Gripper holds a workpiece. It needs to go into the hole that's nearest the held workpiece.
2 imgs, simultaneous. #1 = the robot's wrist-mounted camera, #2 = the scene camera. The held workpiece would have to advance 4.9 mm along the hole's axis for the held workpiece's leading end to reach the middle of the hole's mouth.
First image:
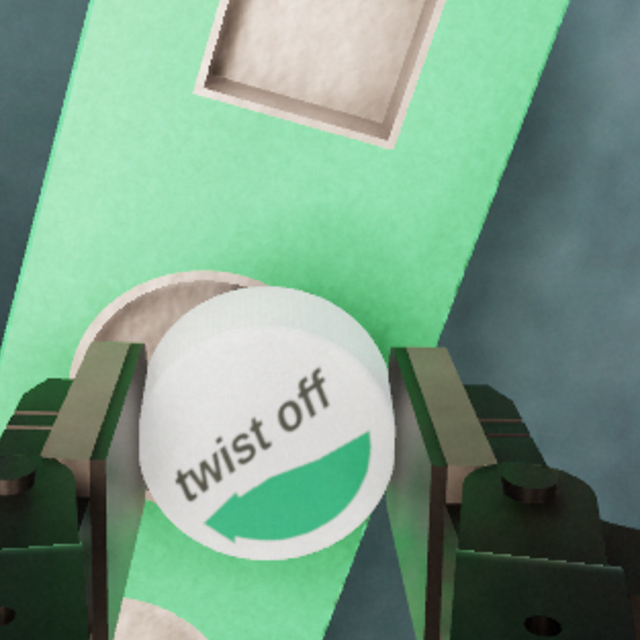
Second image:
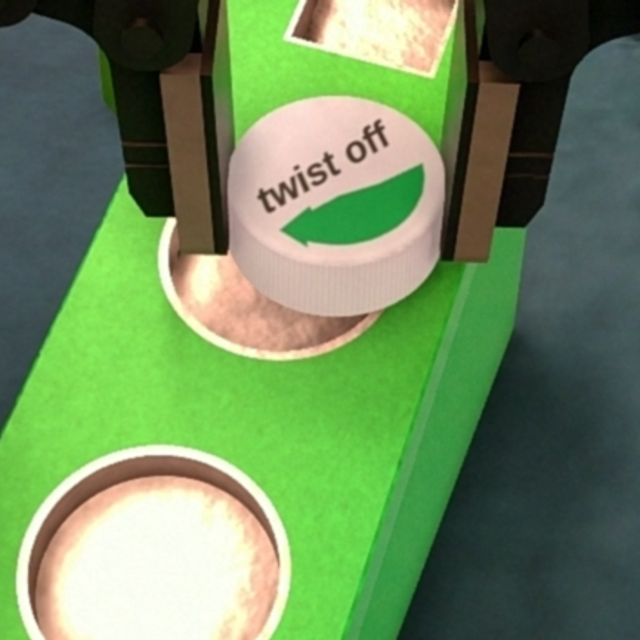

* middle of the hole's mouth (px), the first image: (205, 395)
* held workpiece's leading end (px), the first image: (266, 402)
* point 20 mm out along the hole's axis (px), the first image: (198, 480)
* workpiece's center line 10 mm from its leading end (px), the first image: (266, 439)
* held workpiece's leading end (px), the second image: (335, 227)
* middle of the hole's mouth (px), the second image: (280, 253)
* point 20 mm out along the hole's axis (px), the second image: (279, 176)
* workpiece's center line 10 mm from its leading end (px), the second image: (336, 185)
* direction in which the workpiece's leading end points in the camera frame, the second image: [-0.01, 0.54, 0.84]
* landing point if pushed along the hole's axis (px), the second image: (334, 245)
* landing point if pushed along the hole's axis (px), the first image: (266, 384)
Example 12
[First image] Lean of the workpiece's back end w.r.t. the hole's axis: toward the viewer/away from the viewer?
toward
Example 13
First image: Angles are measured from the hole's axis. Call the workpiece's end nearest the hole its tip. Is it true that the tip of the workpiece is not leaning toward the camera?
Yes
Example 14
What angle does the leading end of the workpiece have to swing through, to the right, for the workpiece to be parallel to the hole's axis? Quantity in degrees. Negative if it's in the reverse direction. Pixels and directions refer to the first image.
-1
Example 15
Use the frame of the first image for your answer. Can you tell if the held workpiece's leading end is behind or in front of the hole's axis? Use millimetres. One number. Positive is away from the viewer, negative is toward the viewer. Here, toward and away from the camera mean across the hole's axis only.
-2.1
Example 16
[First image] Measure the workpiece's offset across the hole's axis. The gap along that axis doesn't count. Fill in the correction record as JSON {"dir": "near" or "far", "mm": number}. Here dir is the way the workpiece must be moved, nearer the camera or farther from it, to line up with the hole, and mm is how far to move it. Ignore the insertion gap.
{"dir": "far", "mm": 2.1}
